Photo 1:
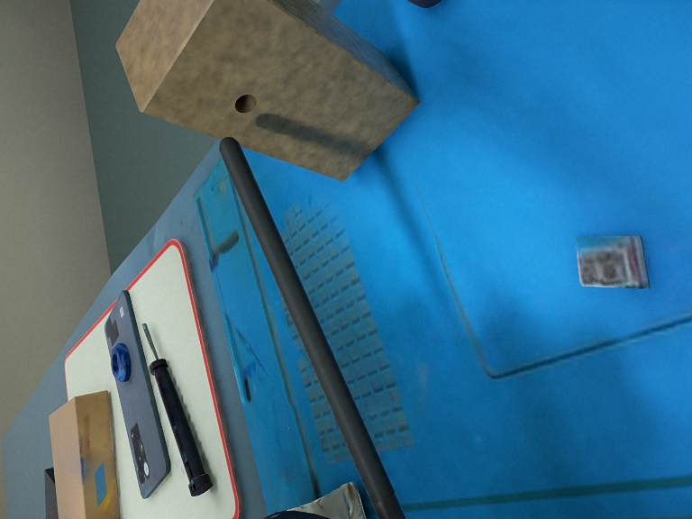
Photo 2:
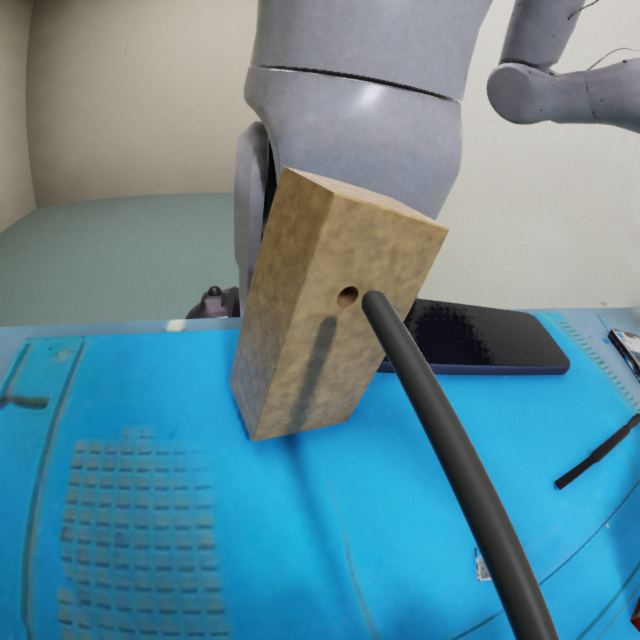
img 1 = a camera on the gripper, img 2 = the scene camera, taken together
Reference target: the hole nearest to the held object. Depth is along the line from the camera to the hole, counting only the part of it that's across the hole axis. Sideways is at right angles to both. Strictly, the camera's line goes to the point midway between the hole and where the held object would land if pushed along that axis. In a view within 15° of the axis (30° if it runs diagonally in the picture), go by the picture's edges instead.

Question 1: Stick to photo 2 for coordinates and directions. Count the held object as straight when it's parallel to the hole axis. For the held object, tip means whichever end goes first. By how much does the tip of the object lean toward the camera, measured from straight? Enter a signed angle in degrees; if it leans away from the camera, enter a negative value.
-3°
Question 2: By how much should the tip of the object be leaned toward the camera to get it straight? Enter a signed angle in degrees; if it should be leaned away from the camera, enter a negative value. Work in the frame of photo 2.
3°
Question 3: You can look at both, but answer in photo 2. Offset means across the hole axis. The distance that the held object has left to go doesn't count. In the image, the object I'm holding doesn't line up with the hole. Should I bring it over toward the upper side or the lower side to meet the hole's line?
lower
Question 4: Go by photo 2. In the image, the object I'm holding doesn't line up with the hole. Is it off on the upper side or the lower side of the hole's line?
upper
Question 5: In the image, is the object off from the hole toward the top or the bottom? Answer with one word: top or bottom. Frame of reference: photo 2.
top
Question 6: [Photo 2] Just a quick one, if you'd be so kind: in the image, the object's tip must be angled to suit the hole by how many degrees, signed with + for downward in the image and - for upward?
+12°
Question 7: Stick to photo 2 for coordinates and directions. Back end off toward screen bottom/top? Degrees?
Toward screen bottom, 12°
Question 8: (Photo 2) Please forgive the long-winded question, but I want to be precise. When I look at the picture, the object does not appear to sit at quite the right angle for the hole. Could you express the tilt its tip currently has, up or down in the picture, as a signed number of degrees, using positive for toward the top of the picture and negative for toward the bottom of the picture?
+12°
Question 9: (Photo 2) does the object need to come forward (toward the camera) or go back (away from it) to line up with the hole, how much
back, 10 mm
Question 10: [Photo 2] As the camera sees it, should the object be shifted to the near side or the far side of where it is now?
the far side
